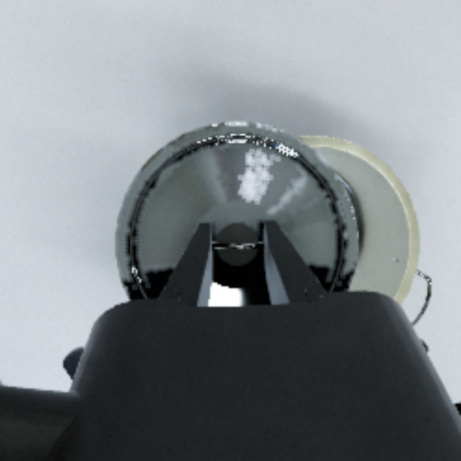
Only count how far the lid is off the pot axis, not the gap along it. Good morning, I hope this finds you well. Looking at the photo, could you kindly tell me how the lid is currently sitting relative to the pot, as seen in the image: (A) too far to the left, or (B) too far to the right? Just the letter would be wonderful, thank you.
A
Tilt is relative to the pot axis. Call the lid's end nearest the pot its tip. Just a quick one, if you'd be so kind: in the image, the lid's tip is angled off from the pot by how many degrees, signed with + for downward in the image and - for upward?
+5°
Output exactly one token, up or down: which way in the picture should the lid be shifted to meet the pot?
down
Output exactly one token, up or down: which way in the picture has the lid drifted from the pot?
up
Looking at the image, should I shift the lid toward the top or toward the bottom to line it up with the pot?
Shift it toward the bottom of the image.
